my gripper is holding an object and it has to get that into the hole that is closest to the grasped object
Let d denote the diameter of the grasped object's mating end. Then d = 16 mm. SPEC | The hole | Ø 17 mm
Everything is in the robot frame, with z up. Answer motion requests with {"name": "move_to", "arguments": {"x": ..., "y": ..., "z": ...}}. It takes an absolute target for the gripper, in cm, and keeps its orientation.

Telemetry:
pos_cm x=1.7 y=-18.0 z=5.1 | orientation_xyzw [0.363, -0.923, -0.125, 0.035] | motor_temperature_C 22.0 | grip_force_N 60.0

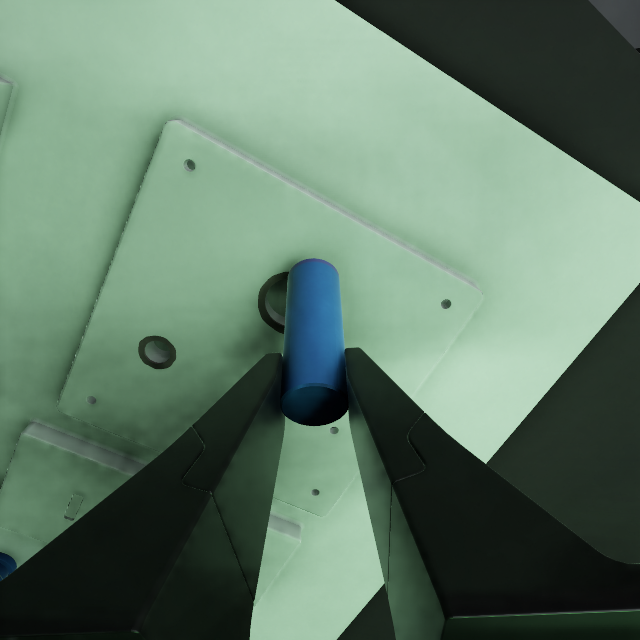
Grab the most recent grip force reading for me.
60.0 N
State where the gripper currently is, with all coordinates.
x=1.7 y=-18.0 z=5.1
